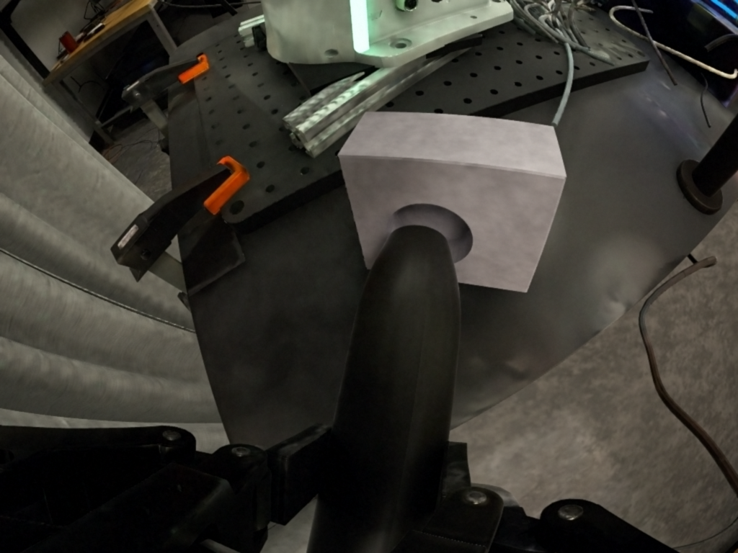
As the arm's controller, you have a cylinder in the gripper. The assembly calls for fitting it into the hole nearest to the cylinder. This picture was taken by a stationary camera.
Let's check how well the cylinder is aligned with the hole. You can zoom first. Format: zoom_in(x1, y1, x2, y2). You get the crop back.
zoom_in(160, 90, 620, 550)
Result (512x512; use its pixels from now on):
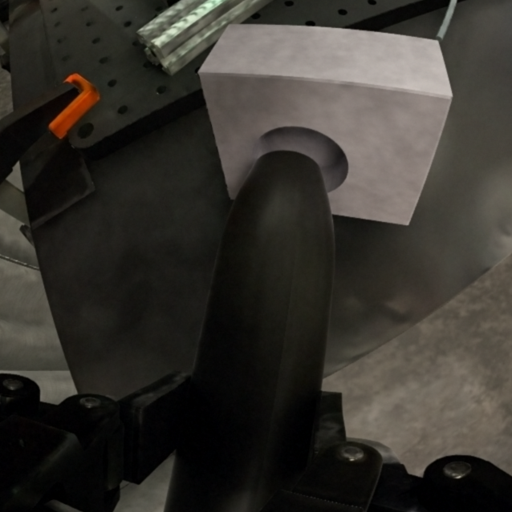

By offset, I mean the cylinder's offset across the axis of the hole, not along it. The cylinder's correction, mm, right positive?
3.9 mm

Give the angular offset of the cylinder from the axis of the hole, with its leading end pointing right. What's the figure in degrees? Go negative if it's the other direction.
-6

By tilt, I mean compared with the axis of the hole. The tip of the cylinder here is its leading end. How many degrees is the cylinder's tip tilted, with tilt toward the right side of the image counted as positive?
-6°

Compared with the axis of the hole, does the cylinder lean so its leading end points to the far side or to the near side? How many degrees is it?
7 deg to the near side

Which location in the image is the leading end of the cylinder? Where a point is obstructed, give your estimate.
[288, 168]

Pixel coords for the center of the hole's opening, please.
[299, 164]

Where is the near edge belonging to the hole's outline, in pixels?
[309, 128]

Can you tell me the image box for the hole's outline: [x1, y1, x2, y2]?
[252, 126, 348, 195]

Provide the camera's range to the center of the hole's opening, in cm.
14.1 cm

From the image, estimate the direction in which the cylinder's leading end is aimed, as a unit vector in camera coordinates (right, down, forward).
[0.18, -0.88, 0.44]

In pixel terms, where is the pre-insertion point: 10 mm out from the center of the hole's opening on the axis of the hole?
[294, 184]

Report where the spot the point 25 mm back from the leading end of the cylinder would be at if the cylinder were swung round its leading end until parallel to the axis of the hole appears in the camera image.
[273, 223]

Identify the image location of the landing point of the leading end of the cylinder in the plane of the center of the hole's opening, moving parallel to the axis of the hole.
[289, 163]
